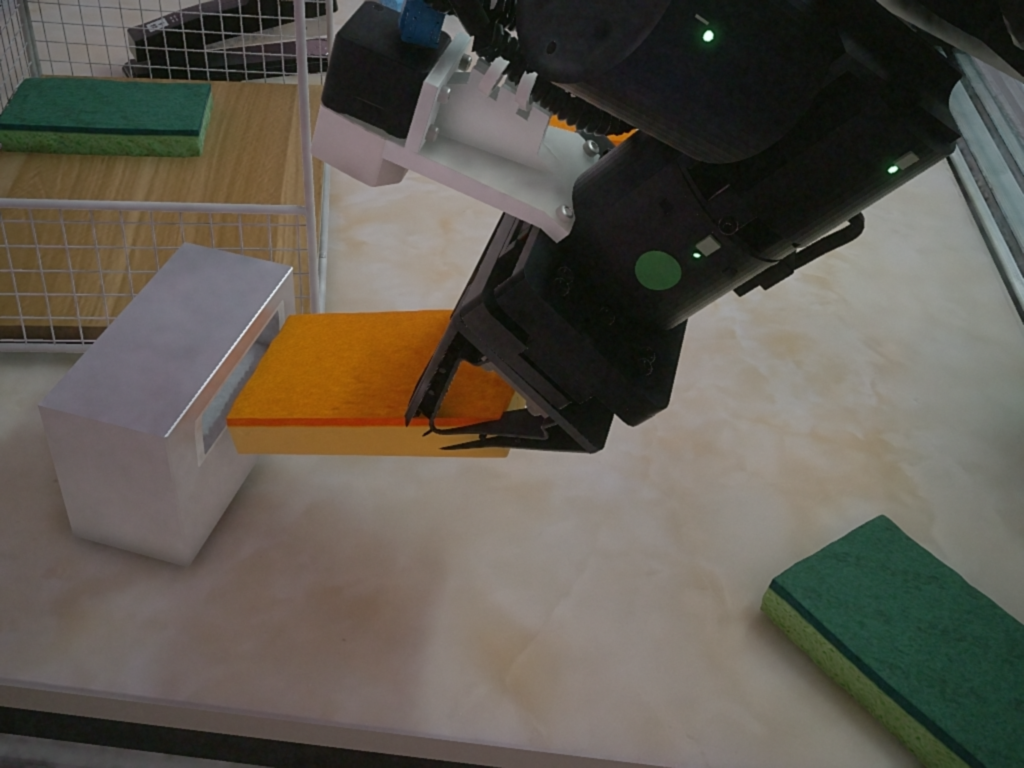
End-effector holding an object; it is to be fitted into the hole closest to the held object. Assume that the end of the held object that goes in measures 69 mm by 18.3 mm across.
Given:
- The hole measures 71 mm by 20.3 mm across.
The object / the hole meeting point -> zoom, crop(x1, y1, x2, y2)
crop(170, 180, 580, 590)
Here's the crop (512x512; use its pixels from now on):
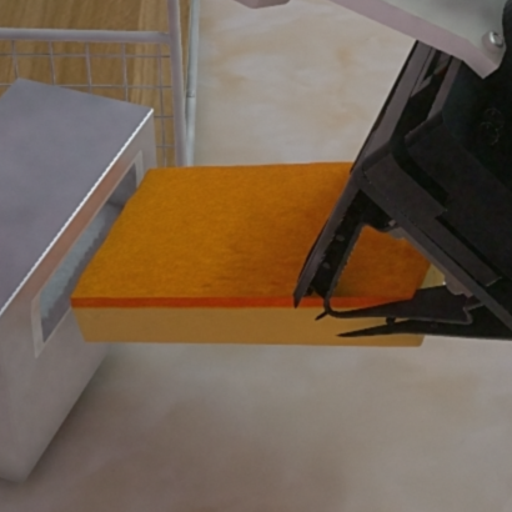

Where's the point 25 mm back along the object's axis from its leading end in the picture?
[185, 251]

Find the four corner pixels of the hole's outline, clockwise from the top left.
[134, 161], [138, 207], [44, 343], [36, 295]

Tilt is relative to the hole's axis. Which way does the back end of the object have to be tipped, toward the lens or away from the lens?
Away from the lens

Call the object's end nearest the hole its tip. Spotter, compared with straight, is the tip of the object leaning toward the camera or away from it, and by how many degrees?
Away from the camera, 10.4°

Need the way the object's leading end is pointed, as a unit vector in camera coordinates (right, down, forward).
[-0.95, 0.01, 0.32]

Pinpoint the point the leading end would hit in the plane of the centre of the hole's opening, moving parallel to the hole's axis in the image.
[98, 247]

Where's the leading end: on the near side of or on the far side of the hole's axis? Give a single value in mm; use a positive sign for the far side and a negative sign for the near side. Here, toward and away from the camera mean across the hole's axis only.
5.2

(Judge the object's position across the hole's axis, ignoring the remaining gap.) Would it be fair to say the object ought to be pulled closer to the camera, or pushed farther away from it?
pulled

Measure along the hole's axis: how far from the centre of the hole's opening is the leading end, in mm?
6.6 mm

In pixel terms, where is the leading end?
[116, 252]
